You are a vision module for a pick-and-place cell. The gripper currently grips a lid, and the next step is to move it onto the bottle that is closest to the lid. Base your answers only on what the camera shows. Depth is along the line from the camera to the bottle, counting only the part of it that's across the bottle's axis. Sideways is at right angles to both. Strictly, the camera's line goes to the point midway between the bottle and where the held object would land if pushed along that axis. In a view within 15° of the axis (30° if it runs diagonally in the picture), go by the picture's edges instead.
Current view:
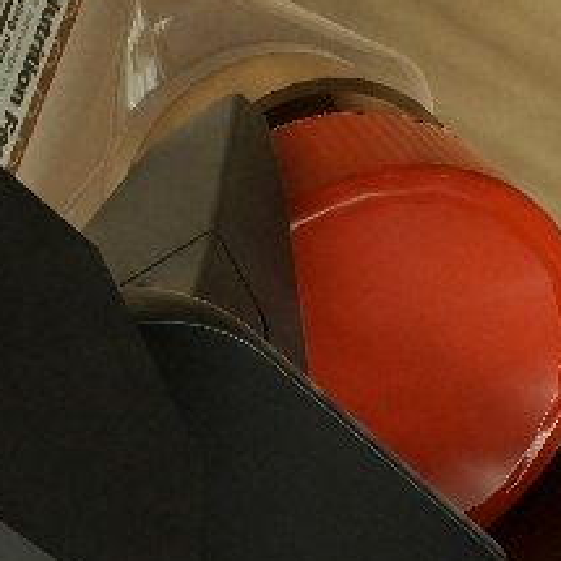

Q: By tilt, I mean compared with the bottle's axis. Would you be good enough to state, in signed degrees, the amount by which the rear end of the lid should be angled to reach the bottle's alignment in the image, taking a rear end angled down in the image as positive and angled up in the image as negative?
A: -7°
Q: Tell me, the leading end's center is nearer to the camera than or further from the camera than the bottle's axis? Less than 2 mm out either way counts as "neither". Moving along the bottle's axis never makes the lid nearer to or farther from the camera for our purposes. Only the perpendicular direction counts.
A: neither
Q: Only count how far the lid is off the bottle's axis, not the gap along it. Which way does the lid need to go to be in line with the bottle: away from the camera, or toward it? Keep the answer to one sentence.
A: It needs to go away from the camera.
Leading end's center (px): (327, 320)
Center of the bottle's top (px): (324, 249)
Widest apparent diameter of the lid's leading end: 448 px
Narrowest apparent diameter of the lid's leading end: 367 px
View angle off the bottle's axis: 34°
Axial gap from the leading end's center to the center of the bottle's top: 10.4 mm
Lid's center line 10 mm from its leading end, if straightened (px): (376, 358)
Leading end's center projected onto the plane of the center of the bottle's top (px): (282, 285)
